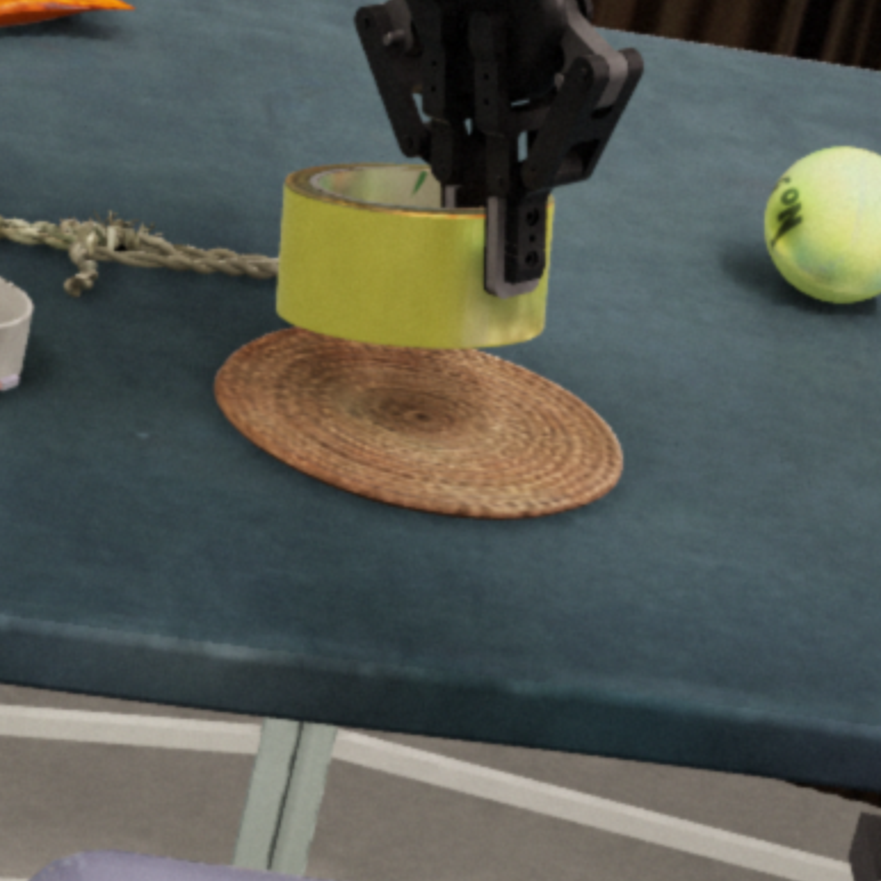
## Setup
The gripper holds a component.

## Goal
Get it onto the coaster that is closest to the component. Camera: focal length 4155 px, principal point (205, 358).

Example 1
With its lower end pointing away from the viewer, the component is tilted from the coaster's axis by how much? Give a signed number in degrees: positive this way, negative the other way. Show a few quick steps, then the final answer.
If it were straight, the component would be seen about 68° from end-on
It's seen about 78° from end-on
Its upper end leans 78 - 68 = 10° away from the viewer, so its lower end points toward the viewer
=> -10
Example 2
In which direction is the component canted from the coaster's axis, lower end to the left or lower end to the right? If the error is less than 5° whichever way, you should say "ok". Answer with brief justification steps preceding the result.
Lower end at (409, 318)
50 mm back along its center line: (419, 187)
If it were straight, that would be at (437, 196)
The difference has a component of 20.1 px to the left
At about 2.69 px/mm, that's 20.1 / 2.69 = 7.5 mm
Its upper end leans asin(7.5 / 50) = 9° that way, so its lower end points to the right
=> Right
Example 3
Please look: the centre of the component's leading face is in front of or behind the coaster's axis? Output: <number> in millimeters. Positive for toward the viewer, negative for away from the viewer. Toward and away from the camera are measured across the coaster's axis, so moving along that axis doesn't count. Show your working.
Lower end at (409, 318), coaster at (419, 413)
Gap along the axis ≈ 29.6 mm
Pushed straight on, it lands at (393, 389)
Its miss has a component of 17.3 px away from the viewer
Scale that way ≈ 1.05 px/mm
Offset = 17.3 / 1.05 = 16.5 mm
=> -16.5
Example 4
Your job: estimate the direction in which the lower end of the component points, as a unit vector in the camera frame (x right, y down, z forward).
[-0.06, 0.97, 0.22]
